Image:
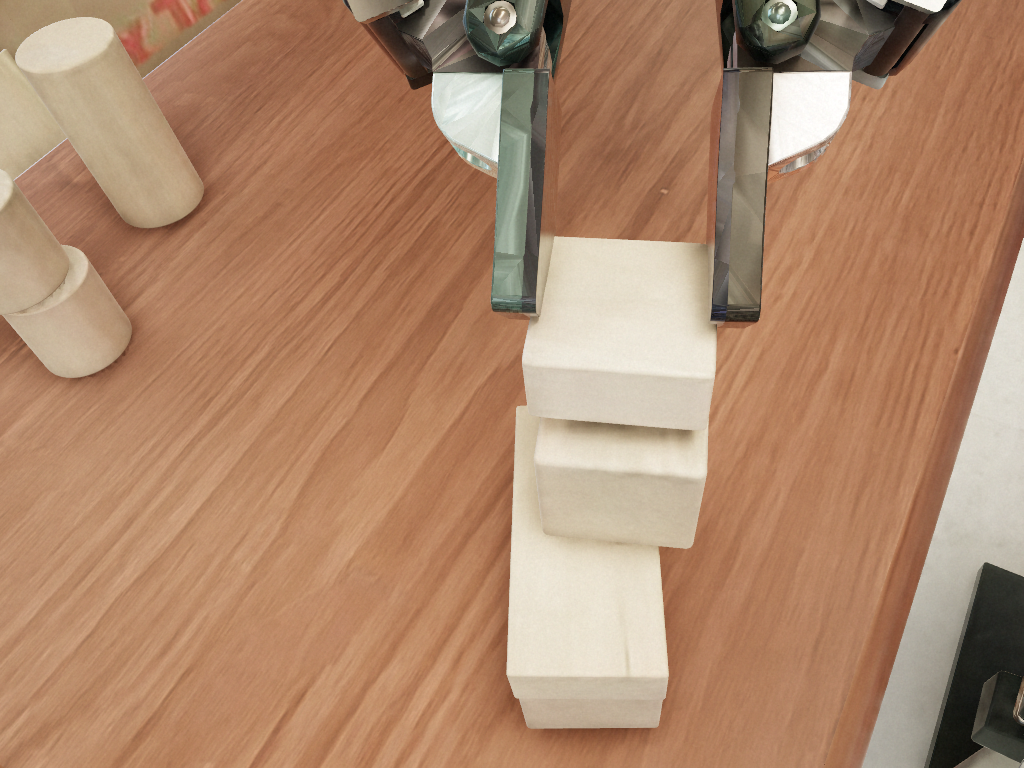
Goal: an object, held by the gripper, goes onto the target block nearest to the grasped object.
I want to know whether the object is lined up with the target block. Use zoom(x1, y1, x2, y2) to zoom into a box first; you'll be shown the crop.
zoom(470, 230, 780, 540)
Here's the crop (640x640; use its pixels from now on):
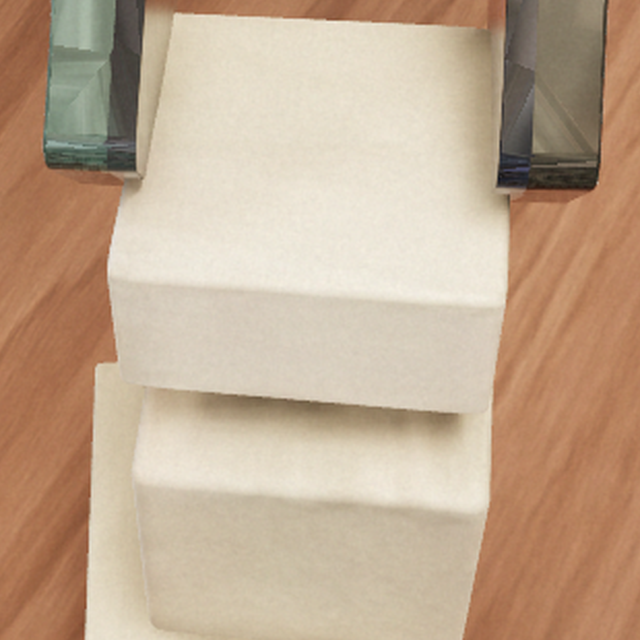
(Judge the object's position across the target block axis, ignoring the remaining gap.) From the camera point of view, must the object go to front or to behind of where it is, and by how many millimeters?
To front, 3.8 mm
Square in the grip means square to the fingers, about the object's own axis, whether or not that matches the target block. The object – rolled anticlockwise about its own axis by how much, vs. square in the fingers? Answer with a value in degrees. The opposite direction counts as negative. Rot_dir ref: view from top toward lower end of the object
-1.7
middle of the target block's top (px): (320, 341)
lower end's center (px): (316, 263)
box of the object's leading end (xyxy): [116, 129, 499, 420]
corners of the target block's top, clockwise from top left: (173, 197), (498, 215), (491, 508), (127, 478)
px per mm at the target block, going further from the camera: 9.3
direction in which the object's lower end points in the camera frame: [0.09, 0.61, 0.79]
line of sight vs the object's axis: 39.4°
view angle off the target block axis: 36.0°
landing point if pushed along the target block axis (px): (315, 306)
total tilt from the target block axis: 0.9°
